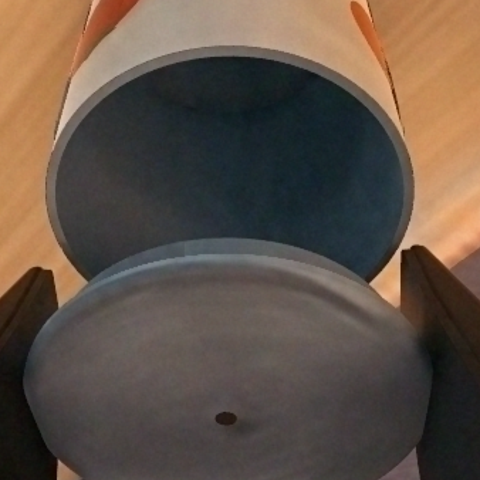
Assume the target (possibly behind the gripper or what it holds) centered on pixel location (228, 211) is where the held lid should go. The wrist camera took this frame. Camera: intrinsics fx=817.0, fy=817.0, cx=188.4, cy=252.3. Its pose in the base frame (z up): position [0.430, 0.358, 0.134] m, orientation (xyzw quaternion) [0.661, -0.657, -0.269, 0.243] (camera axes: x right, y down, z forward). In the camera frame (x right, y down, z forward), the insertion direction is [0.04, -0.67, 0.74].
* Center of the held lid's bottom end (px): [226, 365]
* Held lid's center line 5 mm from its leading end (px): [226, 399]
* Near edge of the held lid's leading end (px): [226, 235]
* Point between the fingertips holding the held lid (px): [236, 299]
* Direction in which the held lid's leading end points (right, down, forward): [0.04, -0.68, 0.73]
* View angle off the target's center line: 40°
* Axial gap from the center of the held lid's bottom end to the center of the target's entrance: 14 mm
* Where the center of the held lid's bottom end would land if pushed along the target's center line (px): [227, 283]
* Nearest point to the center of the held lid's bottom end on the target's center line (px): [228, 291]
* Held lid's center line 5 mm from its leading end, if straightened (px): [226, 399]
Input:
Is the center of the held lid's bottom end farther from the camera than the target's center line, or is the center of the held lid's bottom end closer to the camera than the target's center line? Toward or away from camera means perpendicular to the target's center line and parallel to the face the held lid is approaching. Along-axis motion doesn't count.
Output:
Farther
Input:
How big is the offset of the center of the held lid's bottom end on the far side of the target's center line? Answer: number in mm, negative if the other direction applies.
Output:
12
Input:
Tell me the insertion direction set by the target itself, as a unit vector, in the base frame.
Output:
[0.00, 0.00, -1.00]
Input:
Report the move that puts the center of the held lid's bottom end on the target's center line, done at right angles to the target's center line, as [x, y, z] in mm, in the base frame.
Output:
[12.4, 0.2, 0.0]
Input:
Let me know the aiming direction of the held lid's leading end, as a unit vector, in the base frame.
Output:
[0.00, 0.00, -1.00]
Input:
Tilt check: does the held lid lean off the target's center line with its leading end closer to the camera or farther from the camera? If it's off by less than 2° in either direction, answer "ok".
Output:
ok
